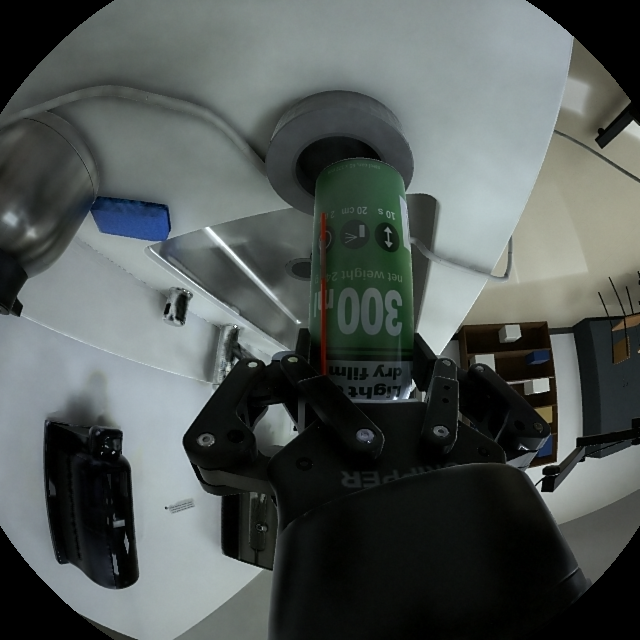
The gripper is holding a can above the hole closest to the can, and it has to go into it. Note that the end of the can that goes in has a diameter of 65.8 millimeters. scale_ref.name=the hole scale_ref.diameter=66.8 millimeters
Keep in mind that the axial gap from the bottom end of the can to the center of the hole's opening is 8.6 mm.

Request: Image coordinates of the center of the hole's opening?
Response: [339, 172]

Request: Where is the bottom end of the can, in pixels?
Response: [359, 184]

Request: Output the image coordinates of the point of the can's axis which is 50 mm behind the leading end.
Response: [361, 243]

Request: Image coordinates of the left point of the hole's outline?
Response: [295, 174]

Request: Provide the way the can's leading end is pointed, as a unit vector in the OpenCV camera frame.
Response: [0.04, -0.99, 0.13]

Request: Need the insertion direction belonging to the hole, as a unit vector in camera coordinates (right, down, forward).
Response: [0.06, -0.94, 0.35]

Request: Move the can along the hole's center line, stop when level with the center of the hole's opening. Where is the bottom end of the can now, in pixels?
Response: [359, 177]

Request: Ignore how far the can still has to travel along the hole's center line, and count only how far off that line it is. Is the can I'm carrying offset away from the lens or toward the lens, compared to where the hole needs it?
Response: It's offset away from the lens.

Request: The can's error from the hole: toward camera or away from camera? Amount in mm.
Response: Away from camera, 4.8 mm.

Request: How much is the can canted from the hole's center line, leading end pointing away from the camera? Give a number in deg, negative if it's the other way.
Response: -13

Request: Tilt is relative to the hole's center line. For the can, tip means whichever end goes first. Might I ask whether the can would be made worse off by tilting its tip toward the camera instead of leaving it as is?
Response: Yes

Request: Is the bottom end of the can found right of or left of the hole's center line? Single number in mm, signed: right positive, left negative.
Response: 15.3

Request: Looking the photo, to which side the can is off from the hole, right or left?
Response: Right

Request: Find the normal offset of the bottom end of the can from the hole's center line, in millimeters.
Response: 16.0 mm

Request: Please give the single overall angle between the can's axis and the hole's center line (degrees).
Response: 13°
